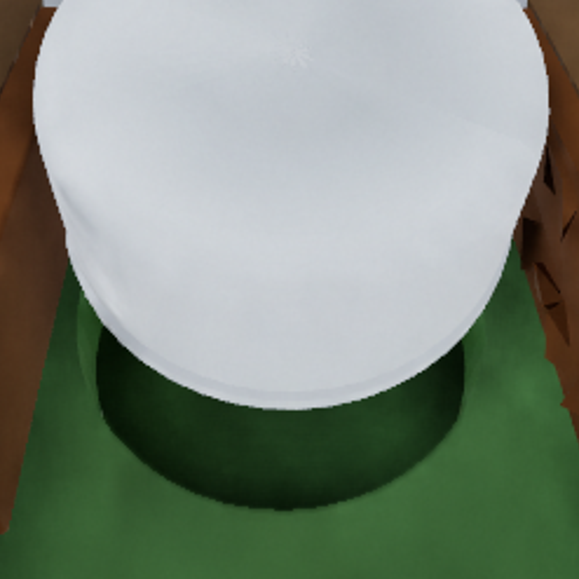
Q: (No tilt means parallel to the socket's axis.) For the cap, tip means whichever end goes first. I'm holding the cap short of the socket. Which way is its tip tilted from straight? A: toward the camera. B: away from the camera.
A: B
